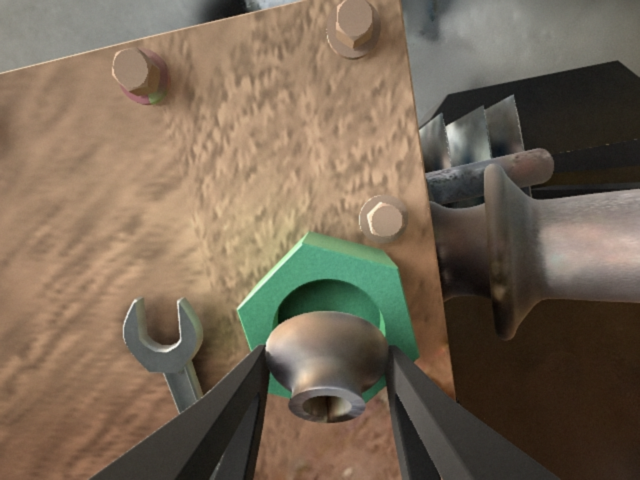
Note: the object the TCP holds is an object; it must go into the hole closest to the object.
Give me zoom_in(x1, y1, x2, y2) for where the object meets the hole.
zoom_in(220, 230, 450, 460)
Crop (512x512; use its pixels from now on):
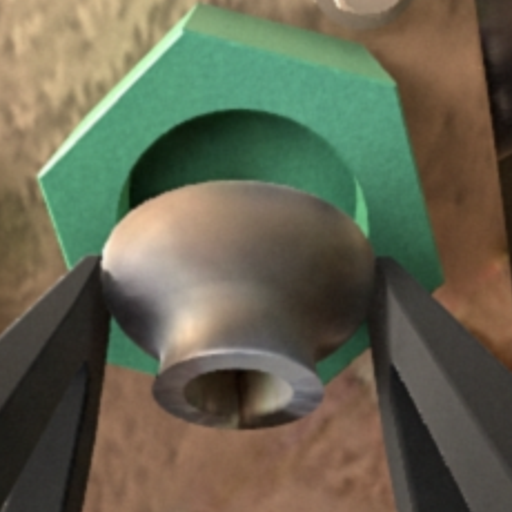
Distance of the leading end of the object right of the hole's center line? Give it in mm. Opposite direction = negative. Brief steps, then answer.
Leading end at (237, 259), hole at (241, 230)
Gap along the axis ≈ 10.9 mm
Pushed straight in, it lands at (239, 227)
Its miss has a component of 1.9 px left
Scale that way ≈ 5.64 px/mm
Offset = 1.9 / 5.64 = 0.3 mm
So: -0.3
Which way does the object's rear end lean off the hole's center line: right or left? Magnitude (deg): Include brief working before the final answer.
Leading end at (237, 259)
20 mm back along its center line: (237, 391)
If it were straight, that would be at (234, 339)
The difference has a component of 5.0 px right
At about 7.52 px/mm, that's 5.0 / 7.52 = 0.7 mm
Its rear end leans asin(0.7 / 20) = 2° that way, so its leading end points left
So: Right, 2°
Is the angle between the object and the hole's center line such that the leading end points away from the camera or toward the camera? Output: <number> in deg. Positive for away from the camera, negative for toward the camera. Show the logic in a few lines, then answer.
Leading end at (237, 259)
20 mm back along its center line: (237, 391)
If it were straight, that would be at (234, 339)
The difference has a component of 63.6 px away from the camera
At about 6.77 px/mm, that's 63.6 / 6.77 = 9.4 mm
Its rear end leans asin(9.4 / 20) = 28° that way, so its leading end points toward the camera
So: -28
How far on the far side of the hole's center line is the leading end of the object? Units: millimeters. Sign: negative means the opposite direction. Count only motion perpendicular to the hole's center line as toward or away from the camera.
-0.6
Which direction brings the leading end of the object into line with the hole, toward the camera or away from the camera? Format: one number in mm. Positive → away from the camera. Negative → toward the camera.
+0.6
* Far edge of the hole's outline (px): (236, 344)
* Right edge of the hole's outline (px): (368, 236)
